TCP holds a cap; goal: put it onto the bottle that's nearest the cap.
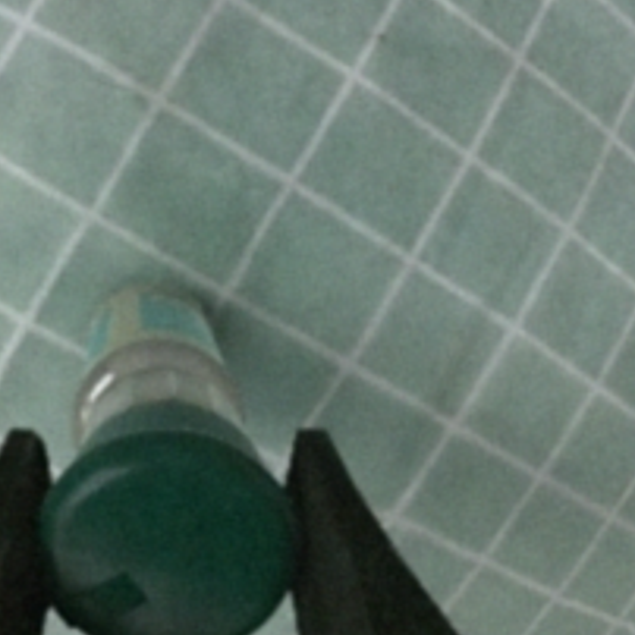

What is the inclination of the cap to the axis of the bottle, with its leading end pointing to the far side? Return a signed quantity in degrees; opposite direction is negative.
2
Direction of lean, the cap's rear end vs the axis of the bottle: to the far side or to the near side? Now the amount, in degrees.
near side, 2 degrees
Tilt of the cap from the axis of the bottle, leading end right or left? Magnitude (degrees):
right, 5 degrees
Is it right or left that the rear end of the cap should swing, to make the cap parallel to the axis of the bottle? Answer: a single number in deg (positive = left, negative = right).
-5
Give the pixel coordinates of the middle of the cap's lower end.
(168, 495)
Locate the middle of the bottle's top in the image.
(166, 473)
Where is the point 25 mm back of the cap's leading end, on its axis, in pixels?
(161, 572)
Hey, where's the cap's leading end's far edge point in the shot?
(178, 580)
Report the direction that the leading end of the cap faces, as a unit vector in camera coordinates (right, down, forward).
[0.02, -0.09, 1.00]
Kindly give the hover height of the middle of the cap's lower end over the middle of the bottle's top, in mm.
8.9 mm
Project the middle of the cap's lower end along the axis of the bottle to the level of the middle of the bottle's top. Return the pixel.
(166, 474)
